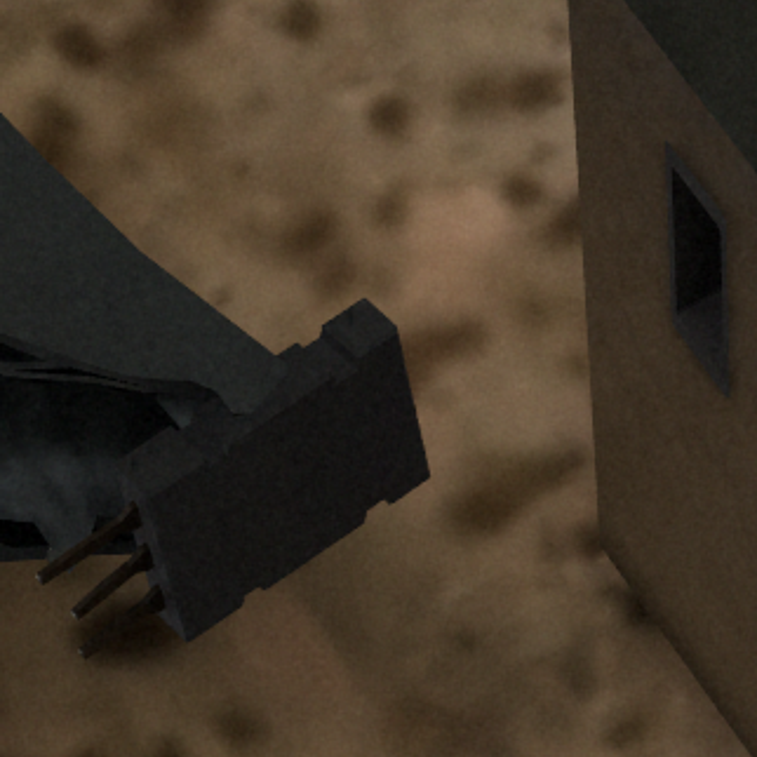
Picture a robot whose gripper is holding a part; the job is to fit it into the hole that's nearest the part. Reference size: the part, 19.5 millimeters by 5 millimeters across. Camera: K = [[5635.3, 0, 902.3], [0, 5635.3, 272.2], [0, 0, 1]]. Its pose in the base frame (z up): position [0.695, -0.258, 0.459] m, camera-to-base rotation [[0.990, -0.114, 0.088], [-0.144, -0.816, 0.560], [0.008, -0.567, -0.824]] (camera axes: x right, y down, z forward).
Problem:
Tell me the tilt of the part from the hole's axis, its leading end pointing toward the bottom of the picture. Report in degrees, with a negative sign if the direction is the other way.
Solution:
-6
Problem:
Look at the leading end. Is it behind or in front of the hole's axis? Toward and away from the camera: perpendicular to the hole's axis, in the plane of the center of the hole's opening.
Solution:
Behind
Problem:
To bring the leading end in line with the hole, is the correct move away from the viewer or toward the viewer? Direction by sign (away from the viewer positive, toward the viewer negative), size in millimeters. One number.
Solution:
-8.3
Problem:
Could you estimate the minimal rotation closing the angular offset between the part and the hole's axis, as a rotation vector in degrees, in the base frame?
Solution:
[0, 0, -8]
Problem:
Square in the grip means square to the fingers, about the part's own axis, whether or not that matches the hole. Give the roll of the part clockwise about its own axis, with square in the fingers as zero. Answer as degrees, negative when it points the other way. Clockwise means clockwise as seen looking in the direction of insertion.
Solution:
-12
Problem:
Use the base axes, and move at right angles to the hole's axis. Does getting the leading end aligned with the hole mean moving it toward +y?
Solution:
No
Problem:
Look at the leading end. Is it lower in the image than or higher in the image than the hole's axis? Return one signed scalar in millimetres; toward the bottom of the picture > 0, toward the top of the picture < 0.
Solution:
-2.9
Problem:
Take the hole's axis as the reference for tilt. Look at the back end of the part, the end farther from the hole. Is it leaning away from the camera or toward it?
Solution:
Toward it
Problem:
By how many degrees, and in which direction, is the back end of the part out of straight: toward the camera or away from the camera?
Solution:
4°, toward the camera
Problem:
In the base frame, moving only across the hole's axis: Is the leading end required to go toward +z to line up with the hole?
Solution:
Yes
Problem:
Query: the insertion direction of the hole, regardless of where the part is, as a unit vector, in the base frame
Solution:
[0.91, 0.42, 0.00]
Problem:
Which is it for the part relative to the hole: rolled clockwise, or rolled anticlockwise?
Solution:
Anticlockwise
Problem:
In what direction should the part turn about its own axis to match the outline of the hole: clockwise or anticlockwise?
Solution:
Clockwise
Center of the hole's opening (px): [697, 272]
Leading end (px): [398, 388]
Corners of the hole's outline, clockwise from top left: [671, 164], [720, 229], [723, 377], [676, 313]
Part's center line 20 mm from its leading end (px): [204, 518]
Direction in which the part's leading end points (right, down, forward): [0.76, -0.53, 0.38]
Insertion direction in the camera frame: [0.84, -0.44, 0.31]
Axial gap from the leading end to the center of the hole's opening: 25.2 mm
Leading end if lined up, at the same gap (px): [436, 409]
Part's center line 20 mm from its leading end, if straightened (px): [187, 498]
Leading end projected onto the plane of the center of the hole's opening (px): [657, 254]
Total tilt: 8°
